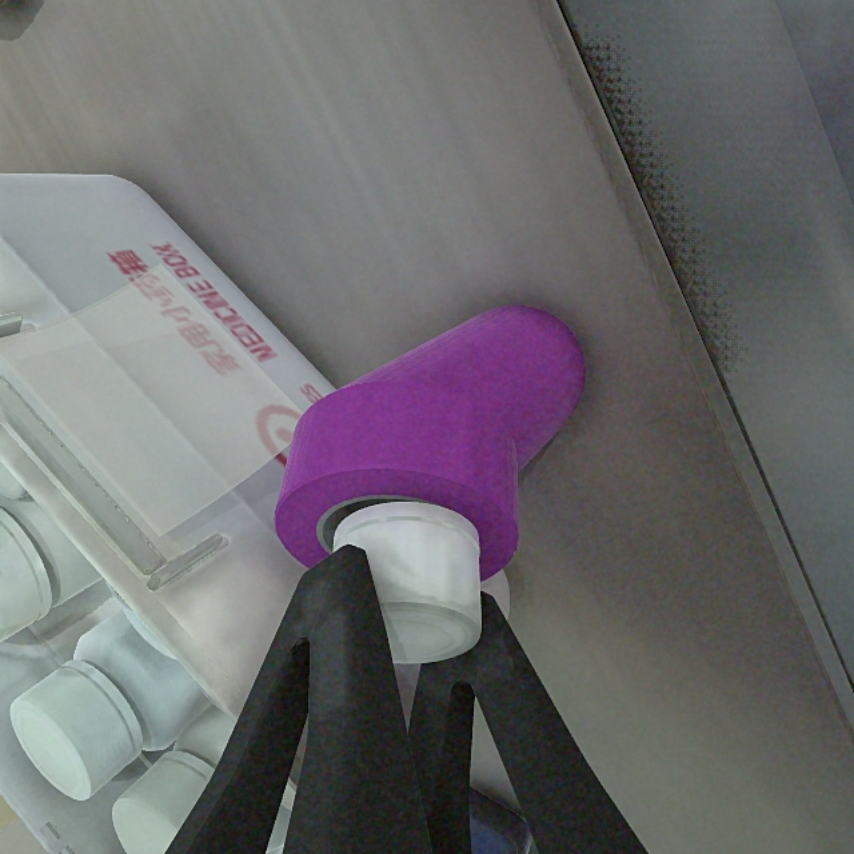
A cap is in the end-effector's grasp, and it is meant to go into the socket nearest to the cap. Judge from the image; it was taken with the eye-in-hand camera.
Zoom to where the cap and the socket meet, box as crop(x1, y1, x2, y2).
crop(290, 380, 580, 670)
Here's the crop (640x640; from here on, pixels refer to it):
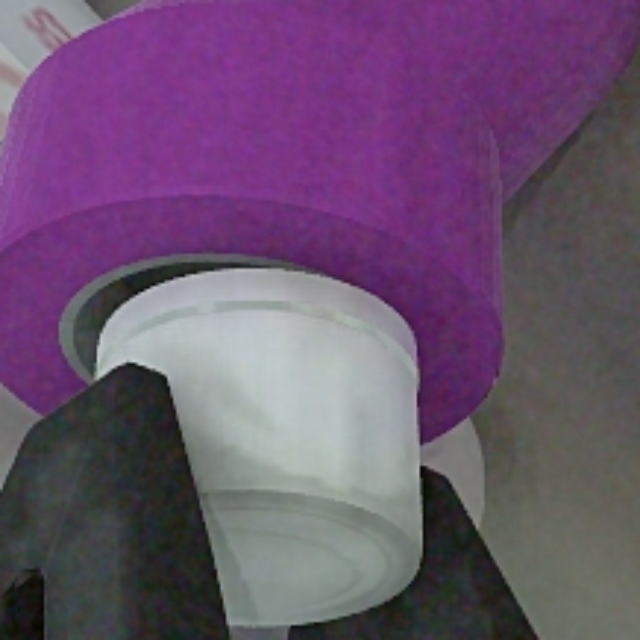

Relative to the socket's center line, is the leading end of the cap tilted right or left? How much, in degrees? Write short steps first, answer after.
Leading end at x=257, y=356
10 mm back along its center line: x=255, y=469
If it were straight, that would be at x=247, y=468
The difference has a component of 7.8 px right
At about 12.77 px/mm, that's 7.8 / 12.77 = 0.6 mm
Its tail end leans asin(0.6 / 10) = 3° that way, so its leading end points left
So: 3° left

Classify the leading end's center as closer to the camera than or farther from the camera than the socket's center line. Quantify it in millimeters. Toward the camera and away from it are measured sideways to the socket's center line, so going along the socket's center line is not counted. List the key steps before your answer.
Leading end at x=257, y=356, socket at x=233, y=352
Gap along the axis ≈ 1.4 mm
Pushed straight in, it lands at x=259, y=342
Its miss has a component of 12.9 px closer to the camera
Scale that way ≈ 6.19 px/mm
Offset = 12.9 / 6.19 = 2.1 mm
So: 2.1 mm closer

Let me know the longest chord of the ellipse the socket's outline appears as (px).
324

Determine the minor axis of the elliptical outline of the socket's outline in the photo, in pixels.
166

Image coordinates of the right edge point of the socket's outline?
x=394, y=368

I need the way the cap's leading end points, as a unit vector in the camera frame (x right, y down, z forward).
[0.00, -0.77, 0.64]
